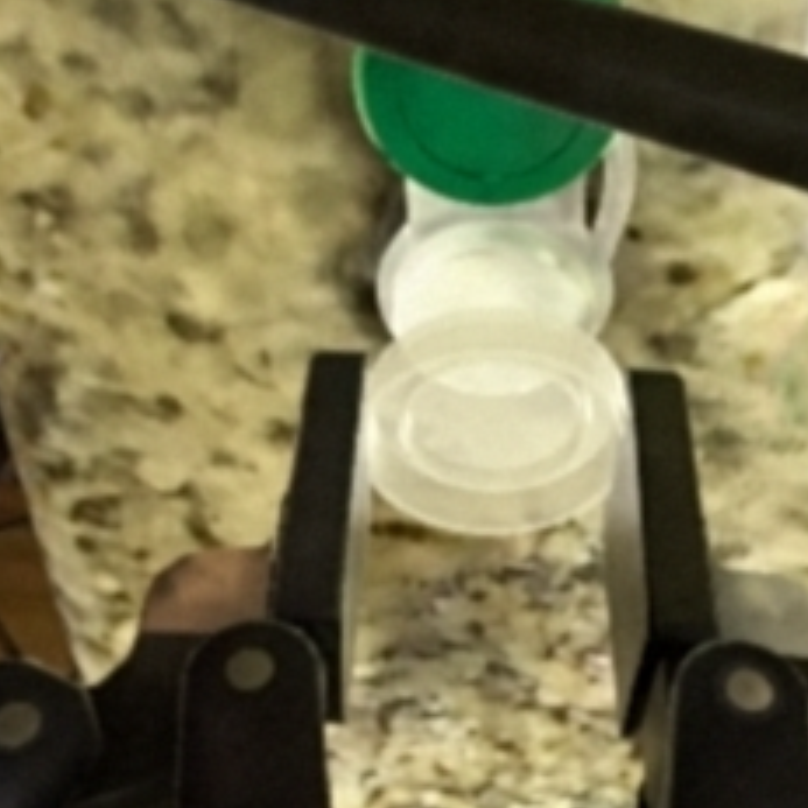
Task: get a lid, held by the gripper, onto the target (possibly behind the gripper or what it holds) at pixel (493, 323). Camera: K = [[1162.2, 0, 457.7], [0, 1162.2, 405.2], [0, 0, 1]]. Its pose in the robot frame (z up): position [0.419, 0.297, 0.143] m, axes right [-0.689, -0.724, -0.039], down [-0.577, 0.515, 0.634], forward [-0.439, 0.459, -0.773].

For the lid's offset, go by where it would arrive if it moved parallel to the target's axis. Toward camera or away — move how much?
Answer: 1.7 mm away from the camera.
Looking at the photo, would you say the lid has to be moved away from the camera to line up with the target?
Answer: Yes
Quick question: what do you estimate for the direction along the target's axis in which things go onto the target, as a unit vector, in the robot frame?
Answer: [0.00, 0.00, -1.00]
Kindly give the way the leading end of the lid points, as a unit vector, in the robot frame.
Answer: [0.08, -0.08, -0.99]
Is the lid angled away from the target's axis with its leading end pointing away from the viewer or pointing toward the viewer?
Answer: toward
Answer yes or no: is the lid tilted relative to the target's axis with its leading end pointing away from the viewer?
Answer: no
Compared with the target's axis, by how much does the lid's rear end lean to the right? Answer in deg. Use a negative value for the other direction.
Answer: 0
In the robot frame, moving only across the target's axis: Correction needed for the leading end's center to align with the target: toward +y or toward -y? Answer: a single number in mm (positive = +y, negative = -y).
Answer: 1.4
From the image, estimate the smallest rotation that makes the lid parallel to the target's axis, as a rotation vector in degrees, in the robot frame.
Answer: [4, 5, 0]
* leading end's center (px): (494, 405)
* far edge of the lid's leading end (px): (492, 490)
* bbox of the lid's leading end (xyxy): [365, 305, 624, 489]
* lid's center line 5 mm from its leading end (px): (493, 435)
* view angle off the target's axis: 35 degrees
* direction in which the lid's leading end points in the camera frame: [0.04, -0.72, 0.70]
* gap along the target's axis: 19.3 mm
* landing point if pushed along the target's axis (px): (496, 312)
